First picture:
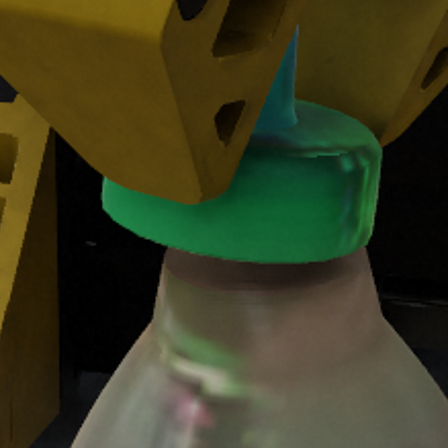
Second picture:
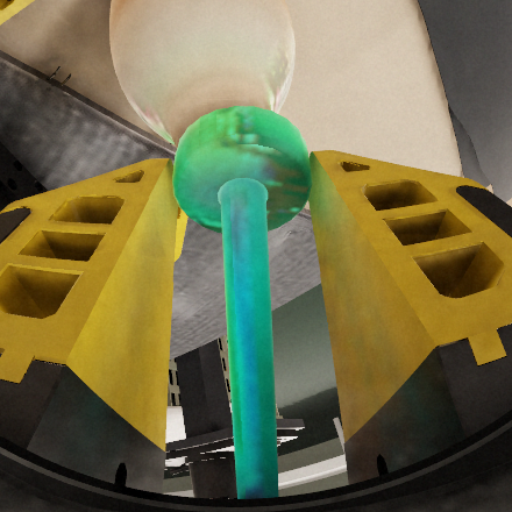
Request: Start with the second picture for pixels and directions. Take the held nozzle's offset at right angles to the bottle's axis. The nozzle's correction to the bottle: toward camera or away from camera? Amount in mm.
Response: Toward camera, 2.4 mm.
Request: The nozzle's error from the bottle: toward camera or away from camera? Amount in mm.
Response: Away from camera, 2.4 mm.
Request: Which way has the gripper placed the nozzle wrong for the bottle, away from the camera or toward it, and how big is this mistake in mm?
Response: Away from the camera, 2.4 mm.
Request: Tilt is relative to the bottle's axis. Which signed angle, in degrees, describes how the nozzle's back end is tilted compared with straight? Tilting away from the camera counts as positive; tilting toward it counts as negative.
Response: -6°
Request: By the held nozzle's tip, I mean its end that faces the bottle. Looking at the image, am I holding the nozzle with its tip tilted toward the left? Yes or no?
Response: No
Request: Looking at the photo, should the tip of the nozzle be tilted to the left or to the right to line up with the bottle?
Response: To the left.
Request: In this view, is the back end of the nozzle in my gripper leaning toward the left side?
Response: Yes
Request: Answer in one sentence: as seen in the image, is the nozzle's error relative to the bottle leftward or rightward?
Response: Its error is rightward.
